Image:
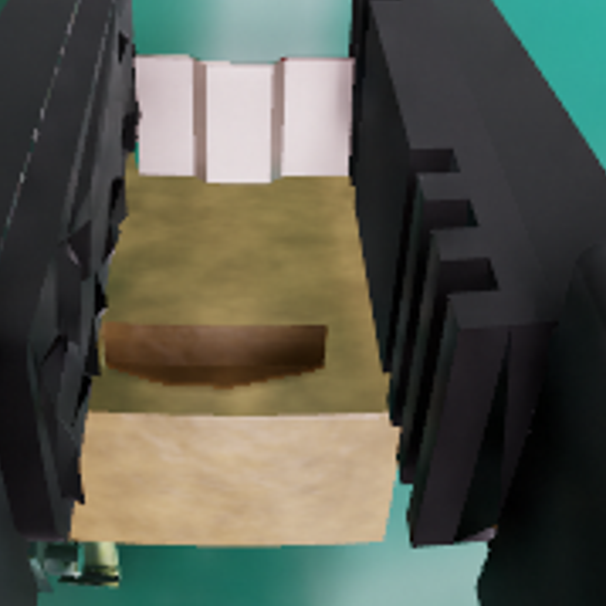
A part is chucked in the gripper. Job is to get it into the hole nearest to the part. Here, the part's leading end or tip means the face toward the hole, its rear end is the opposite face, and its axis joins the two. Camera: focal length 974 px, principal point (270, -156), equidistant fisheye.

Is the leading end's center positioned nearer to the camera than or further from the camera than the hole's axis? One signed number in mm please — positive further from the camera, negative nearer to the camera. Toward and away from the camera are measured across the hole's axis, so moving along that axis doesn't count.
-7.9

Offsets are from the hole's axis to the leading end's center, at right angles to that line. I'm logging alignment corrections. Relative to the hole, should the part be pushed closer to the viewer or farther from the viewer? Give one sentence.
It should be pushed farther from the viewer.

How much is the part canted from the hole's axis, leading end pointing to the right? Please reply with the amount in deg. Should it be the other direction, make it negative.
0

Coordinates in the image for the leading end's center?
(248, 171)

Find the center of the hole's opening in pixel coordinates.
(213, 355)

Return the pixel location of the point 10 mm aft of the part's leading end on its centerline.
(249, 57)

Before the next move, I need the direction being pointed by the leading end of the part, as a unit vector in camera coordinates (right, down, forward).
[-0.02, 0.96, 0.28]

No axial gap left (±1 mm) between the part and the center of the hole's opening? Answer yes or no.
no

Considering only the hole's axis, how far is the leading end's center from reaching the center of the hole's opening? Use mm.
28.4 mm

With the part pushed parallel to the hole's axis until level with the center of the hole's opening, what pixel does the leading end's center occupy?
(245, 414)
